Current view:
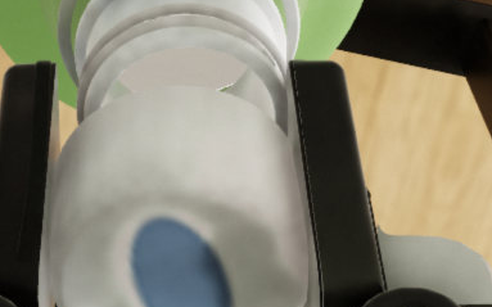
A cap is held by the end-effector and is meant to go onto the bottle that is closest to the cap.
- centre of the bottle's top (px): (187, 126)
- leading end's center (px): (176, 184)
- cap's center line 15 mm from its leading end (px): (181, 271)
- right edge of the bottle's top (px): (292, 119)
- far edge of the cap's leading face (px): (183, 276)
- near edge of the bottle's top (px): (181, 34)
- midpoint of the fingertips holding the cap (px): (174, 117)
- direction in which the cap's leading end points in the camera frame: [-0.01, -0.50, 0.87]
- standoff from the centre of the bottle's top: 6.0 mm
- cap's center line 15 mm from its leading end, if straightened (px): (181, 262)
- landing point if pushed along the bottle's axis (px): (175, 157)

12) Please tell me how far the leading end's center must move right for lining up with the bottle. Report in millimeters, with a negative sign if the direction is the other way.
+1.8

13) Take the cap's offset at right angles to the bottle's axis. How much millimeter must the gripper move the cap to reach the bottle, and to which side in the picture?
1.8 mm to the right

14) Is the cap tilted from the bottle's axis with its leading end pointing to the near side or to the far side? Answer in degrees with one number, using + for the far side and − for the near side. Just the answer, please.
-5

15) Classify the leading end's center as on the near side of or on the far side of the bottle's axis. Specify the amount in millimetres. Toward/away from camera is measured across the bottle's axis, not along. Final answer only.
far side, 4.4 mm
